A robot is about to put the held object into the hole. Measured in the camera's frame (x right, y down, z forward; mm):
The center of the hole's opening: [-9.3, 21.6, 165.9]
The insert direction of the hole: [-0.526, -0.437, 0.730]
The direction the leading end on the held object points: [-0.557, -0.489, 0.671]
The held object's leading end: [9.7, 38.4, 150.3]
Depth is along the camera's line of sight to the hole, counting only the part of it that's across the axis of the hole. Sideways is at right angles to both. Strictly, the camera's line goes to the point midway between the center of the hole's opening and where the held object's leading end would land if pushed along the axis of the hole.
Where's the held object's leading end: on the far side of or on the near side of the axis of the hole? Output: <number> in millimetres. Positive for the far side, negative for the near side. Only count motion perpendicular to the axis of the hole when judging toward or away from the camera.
+7.9
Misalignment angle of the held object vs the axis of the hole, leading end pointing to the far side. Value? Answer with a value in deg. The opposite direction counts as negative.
-5
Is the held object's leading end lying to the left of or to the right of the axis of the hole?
Right
